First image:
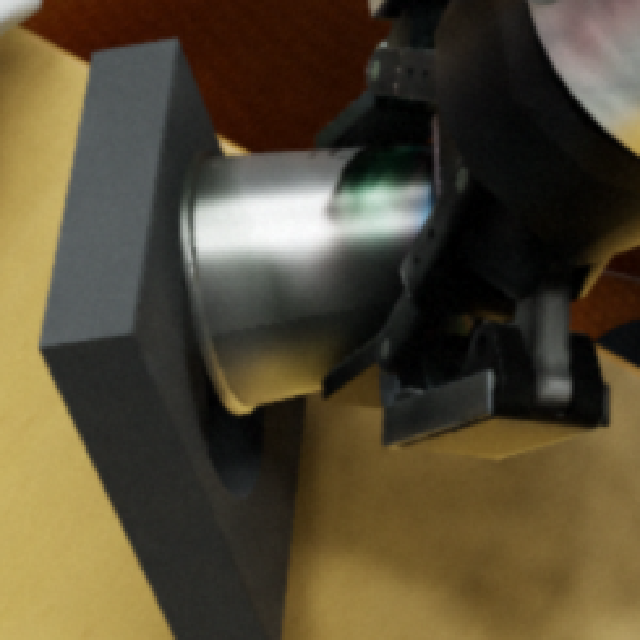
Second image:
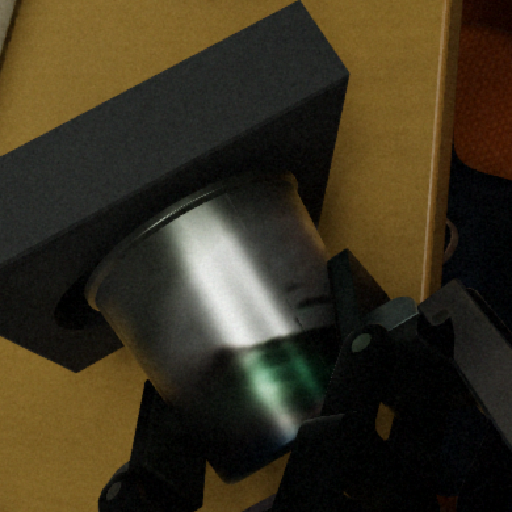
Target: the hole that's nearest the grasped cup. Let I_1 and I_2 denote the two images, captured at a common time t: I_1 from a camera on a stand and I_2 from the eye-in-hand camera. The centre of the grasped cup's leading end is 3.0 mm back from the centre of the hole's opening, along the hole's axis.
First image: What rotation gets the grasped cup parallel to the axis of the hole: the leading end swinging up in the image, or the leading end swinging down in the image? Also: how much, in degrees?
0°
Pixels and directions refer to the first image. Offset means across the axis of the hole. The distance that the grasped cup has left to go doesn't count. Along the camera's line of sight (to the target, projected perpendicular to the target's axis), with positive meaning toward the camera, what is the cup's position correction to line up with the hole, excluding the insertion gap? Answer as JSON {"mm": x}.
{"mm": -2}
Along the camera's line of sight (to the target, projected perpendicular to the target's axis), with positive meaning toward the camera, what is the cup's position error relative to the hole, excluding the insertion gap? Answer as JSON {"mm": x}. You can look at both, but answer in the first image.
{"mm": 2}
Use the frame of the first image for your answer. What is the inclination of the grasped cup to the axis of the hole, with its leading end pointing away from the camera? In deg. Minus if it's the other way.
-1
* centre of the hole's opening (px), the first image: [224, 365]
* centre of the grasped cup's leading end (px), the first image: [220, 283]
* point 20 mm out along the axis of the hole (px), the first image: [299, 354]
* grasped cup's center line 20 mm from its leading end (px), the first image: [296, 271]
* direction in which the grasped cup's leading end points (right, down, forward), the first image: [-0.97, 0.15, 0.21]
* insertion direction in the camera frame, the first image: [-0.96, 0.15, 0.22]
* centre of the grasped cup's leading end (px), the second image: [193, 241]
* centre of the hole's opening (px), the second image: [158, 269]
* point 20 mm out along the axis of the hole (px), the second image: [190, 324]
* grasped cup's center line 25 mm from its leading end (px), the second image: [238, 315]
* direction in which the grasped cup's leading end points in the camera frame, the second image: [-0.52, -0.83, 0.18]
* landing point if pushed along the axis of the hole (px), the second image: [188, 232]
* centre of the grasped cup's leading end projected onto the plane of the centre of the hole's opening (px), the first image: [209, 285]
